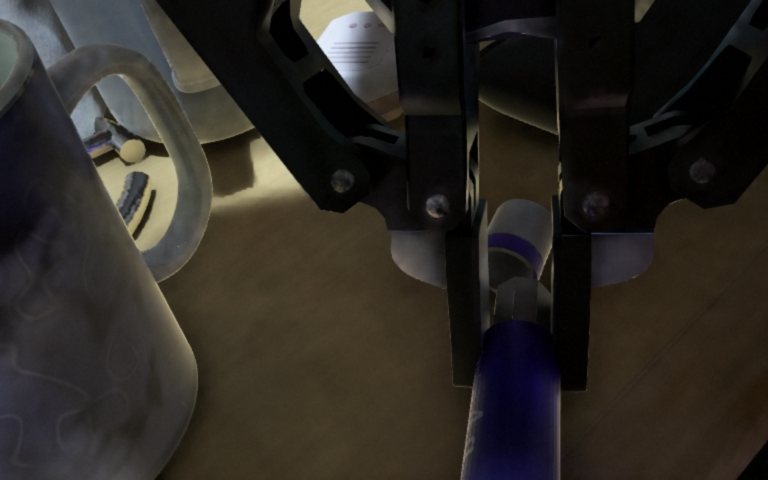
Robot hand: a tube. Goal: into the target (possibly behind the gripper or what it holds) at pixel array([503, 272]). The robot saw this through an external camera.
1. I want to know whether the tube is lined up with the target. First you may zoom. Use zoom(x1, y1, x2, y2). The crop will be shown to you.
zoom(360, 200, 620, 460)
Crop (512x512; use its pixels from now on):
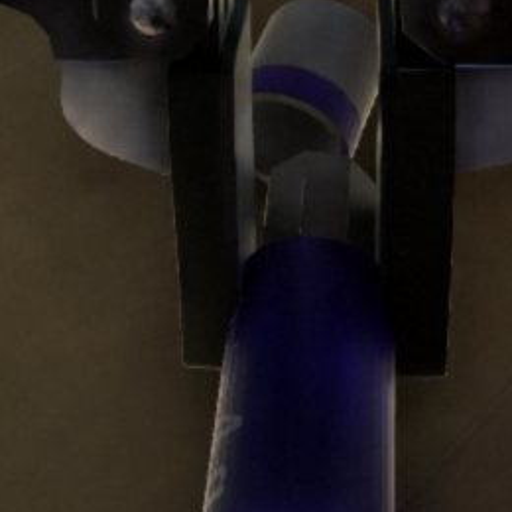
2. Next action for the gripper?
Swing the tube's rear end 11 degrees left and 12 degrees farther from the camera, pivoting on its leading end. Shift the tube 7 mm left and 6 mm farther from the camera. Then push it straight in.
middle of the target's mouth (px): (283, 143)
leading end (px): (320, 192)
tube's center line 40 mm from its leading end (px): (301, 449)
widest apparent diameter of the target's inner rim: 116 px
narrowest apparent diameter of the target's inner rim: 74 px
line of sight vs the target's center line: 49 degrees
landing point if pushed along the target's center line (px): (343, 136)
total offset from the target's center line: 9 mm
